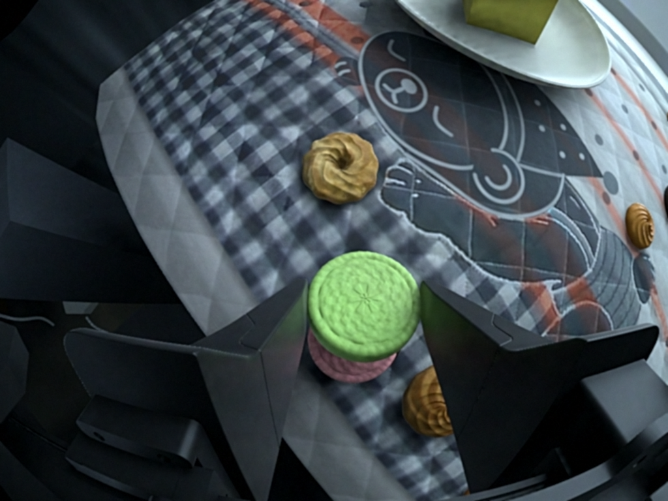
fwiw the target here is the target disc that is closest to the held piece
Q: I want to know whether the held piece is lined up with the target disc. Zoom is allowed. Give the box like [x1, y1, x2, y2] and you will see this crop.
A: [220, 130, 490, 400]
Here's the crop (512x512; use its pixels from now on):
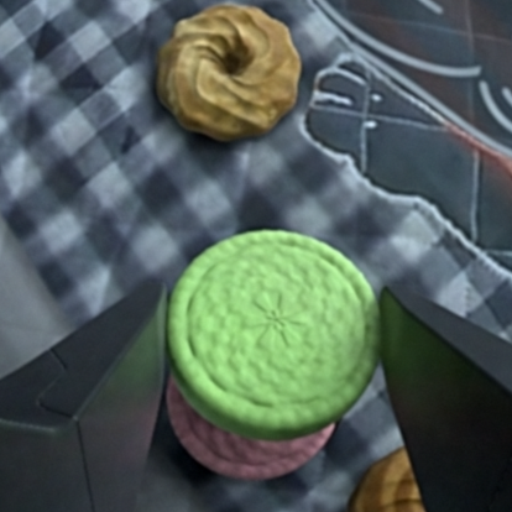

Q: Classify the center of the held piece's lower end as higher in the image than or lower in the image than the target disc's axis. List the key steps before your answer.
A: Leading end at [271, 341], target disc at [253, 398]
Gap along the axis ≈ 13.4 mm
Pushed straight on, it lands at [269, 338]
Its miss has a component of 59.5 px up in the image
Scale that way ≈ 4.47 px/mm
Offset = 59.5 / 4.47 = 13.3 mm
Answer: Higher

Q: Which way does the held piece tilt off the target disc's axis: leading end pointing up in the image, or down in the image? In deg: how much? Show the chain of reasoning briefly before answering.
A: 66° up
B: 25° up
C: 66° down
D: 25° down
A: Leading end at [271, 341]
10 mm back along its center line: [276, 320]
If it were straight, that would be at [272, 343]
The difference has a component of 23.2 px up in the image
At about 5.47 px/mm, that's 23.2 / 5.47 = 4.2 mm
Its tail end leans asin(4.2 / 10) = 25° that way, so its leading end points down in the image
Answer: D
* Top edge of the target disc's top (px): [253, 312]
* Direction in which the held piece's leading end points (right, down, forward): [-0.01, 0.56, 0.83]
